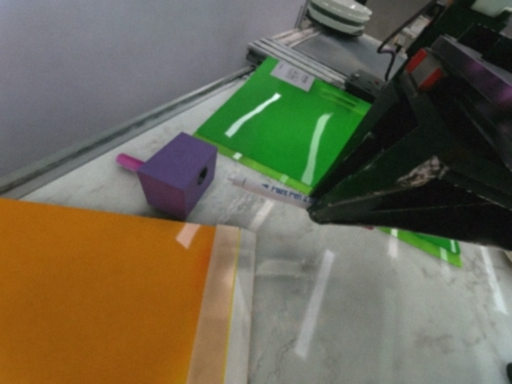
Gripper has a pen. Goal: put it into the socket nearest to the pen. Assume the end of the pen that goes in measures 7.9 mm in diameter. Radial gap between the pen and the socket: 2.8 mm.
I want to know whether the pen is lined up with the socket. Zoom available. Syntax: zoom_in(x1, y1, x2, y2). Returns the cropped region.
zoom_in(190, 120, 290, 220)
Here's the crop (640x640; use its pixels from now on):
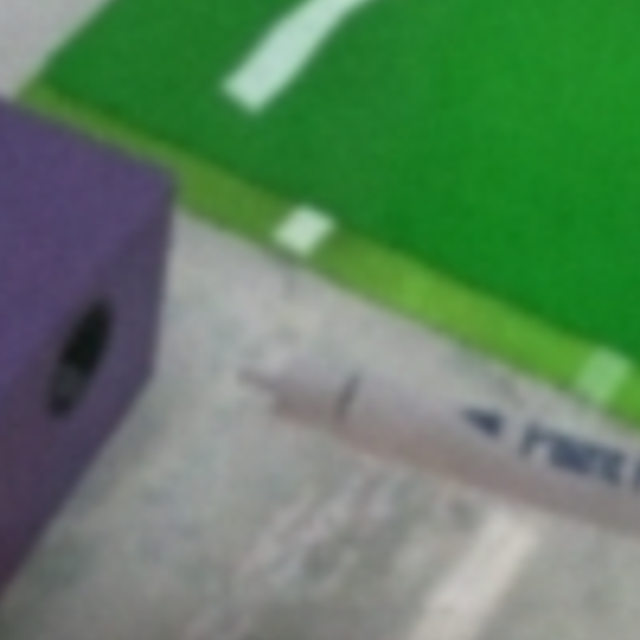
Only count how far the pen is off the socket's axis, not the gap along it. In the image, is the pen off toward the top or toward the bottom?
Top
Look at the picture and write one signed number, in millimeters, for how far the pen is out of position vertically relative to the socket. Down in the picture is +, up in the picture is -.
-5.8 mm
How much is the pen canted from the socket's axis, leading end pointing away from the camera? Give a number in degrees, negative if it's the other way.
4
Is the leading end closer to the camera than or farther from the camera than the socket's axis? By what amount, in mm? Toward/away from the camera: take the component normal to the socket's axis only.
Hard to tell from this view: probably between 14.0 mm closer and 3.0 mm closer. A closer look or another angle would help.
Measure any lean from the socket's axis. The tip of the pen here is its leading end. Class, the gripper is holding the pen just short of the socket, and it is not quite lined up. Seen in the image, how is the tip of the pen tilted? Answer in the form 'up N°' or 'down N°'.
down 6°
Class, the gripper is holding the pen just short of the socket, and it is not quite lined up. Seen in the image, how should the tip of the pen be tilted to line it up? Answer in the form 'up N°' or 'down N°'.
up 6°
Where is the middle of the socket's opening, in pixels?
[81, 358]
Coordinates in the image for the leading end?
[237, 370]
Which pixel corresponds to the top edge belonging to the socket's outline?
[104, 306]
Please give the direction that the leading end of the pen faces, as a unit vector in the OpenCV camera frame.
[-0.95, -0.30, 0.06]
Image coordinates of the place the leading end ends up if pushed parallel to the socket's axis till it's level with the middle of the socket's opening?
[85, 306]
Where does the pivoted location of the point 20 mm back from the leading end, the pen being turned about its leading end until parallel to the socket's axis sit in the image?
[398, 439]
